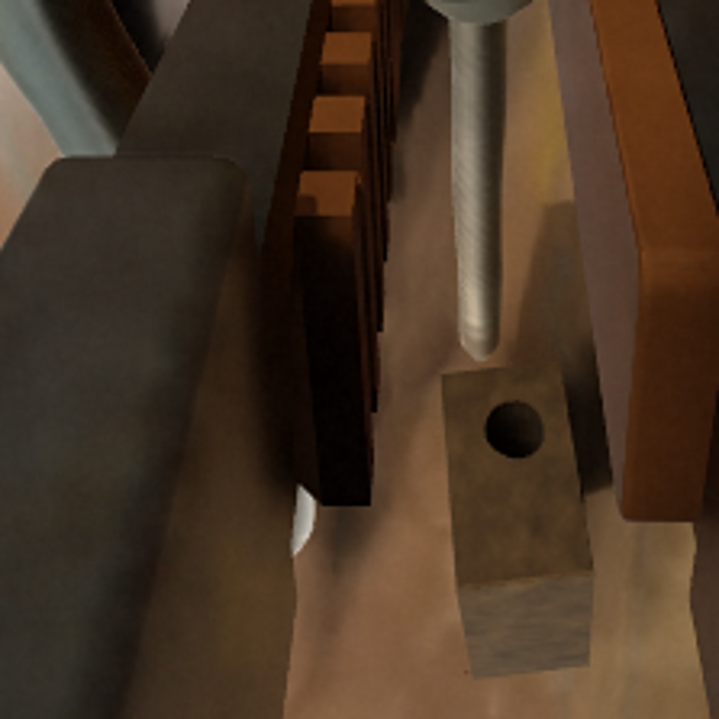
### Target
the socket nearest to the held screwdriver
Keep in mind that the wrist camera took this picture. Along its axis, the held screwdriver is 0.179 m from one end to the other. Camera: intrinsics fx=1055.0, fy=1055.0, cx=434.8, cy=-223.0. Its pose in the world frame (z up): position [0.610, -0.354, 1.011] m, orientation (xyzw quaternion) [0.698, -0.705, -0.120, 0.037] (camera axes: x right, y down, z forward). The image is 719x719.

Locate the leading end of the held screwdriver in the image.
[480, 354]
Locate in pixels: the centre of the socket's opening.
[514, 430]
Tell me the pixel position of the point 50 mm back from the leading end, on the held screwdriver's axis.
[484, 128]
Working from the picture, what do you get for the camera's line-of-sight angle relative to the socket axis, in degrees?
20°
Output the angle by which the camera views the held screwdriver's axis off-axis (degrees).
21°
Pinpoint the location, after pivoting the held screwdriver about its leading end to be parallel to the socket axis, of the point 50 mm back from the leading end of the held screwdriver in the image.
[455, 106]
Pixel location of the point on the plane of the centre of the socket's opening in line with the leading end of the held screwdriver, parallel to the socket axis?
[482, 379]
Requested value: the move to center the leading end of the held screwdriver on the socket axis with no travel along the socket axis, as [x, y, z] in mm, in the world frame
[-2.3, -4.1, 4.9]
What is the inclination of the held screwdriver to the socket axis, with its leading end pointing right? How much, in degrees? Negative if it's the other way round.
-3
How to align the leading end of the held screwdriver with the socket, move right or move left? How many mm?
Right, 3.3 mm
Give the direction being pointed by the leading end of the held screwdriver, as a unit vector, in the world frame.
[-0.88, 0.06, -0.47]
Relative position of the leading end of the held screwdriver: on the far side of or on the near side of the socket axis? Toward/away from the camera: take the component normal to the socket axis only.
Far side
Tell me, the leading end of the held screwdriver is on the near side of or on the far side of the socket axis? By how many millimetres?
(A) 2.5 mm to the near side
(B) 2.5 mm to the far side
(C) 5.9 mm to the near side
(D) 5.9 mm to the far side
D
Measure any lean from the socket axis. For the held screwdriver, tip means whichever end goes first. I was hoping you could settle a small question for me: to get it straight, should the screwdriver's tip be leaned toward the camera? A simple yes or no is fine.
Yes
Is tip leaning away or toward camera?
away
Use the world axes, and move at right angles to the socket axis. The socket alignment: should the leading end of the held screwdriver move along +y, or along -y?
-y
